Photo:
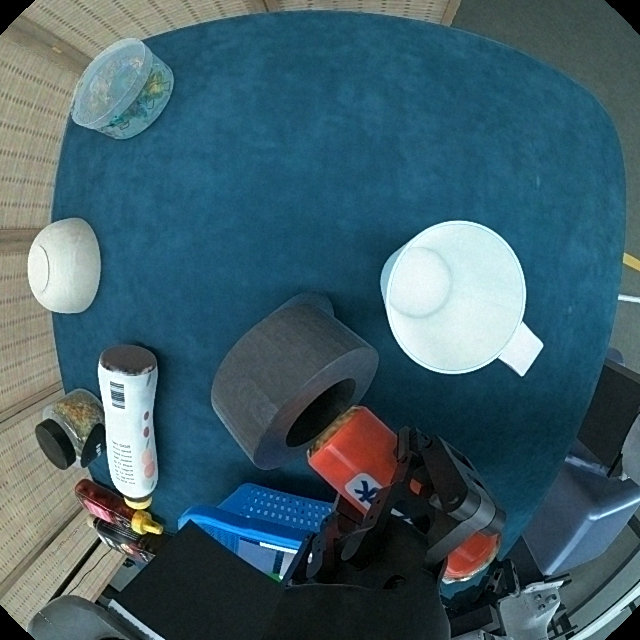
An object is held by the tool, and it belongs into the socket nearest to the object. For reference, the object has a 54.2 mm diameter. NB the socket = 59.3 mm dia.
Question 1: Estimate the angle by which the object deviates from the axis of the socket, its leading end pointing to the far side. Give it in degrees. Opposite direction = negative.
-13
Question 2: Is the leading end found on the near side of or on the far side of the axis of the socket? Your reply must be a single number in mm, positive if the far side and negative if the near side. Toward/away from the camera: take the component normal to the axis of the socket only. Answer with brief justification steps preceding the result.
Leading end at x=330, y=428, socket at x=322, y=414
Gap along the axis ≈ 5.1 mm
Pushed straight in, it lands at x=325, y=423
Its miss has a component of 8.3 px to the far side
Scale that way ≈ 0.44 px/mm
Offset = 8.3 / 0.44 = 18.9 mm
Answer: +18.9
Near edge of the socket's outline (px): x=311, y=402
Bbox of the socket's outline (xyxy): [285, 378, 356, 447]
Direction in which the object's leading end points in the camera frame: [-0.70, -0.64, 0.30]
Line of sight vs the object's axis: 88 degrees
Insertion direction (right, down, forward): [-0.67, -0.54, 0.50]
